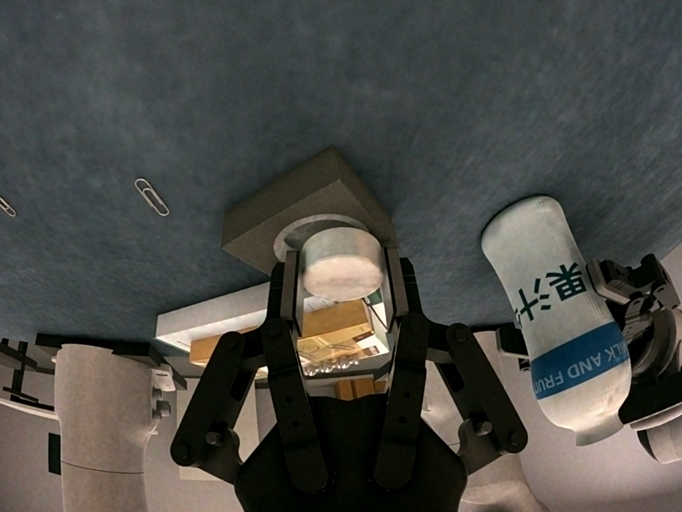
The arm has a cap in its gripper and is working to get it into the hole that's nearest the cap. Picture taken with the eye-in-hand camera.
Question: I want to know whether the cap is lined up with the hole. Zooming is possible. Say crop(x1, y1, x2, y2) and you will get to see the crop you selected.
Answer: crop(230, 180, 420, 370)
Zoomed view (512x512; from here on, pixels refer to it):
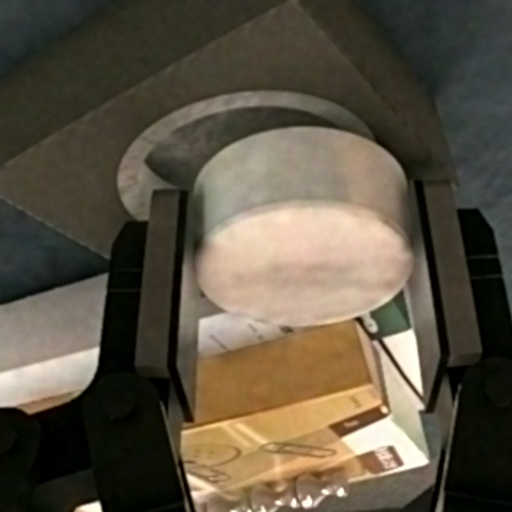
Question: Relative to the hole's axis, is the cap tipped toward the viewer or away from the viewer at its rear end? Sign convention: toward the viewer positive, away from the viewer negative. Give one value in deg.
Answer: +4
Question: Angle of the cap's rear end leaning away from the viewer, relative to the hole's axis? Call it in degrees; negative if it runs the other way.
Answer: -4
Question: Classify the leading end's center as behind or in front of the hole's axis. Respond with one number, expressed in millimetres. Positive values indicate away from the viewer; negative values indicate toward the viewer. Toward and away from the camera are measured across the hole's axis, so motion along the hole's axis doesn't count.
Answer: +4.9
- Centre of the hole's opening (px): [249, 178]
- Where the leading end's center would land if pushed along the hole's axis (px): [298, 186]
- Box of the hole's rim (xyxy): [138, 106, 359, 237]
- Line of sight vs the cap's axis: 52°
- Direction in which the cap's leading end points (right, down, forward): [-0.04, -0.79, 0.61]
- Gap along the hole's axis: 2.8 mm
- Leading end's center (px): [300, 198]
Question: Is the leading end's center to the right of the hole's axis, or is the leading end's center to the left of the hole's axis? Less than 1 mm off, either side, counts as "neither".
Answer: Right
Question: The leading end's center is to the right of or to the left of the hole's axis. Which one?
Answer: Right
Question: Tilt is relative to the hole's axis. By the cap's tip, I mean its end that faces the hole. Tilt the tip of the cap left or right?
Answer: Left
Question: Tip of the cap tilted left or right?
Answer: Right
